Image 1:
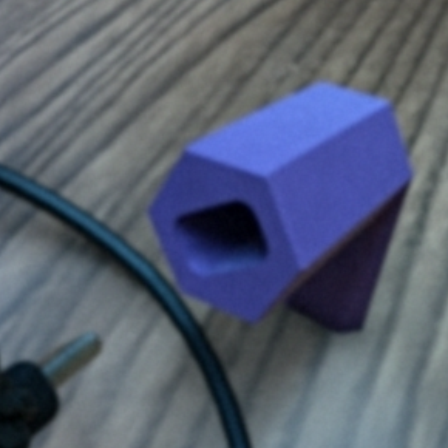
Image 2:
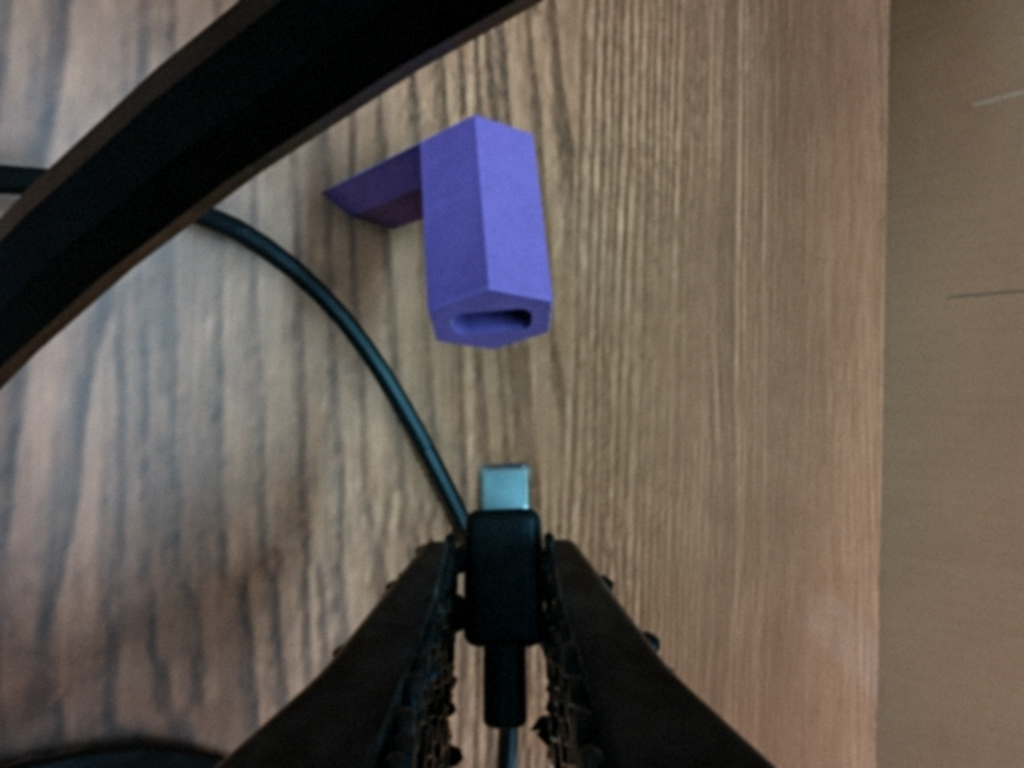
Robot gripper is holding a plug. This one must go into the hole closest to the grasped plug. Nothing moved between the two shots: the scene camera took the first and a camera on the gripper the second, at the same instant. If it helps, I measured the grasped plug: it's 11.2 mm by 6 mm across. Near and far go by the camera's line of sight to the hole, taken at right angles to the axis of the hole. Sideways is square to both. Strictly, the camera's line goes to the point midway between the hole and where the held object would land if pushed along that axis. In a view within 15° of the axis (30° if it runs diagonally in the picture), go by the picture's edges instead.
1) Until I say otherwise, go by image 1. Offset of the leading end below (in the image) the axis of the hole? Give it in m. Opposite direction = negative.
0.000
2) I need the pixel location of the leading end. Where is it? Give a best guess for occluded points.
[83, 346]
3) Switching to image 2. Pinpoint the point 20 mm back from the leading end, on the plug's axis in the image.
[504, 601]
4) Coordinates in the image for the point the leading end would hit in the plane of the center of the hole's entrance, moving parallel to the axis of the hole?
[491, 323]
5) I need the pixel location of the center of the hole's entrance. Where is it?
[491, 322]
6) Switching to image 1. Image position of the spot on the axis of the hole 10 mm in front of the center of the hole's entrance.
[167, 276]
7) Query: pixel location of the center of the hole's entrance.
[219, 239]
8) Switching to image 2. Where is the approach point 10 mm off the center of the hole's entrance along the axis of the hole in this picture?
[496, 378]
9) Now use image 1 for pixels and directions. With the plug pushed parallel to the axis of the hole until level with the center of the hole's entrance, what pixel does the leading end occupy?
[220, 243]
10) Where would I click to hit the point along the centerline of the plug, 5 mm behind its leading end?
[47, 374]
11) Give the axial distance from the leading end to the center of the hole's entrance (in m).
0.024
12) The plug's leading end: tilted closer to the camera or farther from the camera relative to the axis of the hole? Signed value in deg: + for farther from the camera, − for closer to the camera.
-4
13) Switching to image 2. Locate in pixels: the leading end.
[503, 463]
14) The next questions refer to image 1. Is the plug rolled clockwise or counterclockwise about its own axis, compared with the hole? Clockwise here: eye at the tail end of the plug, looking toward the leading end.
counterclockwise
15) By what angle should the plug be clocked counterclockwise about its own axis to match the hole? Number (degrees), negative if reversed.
-10
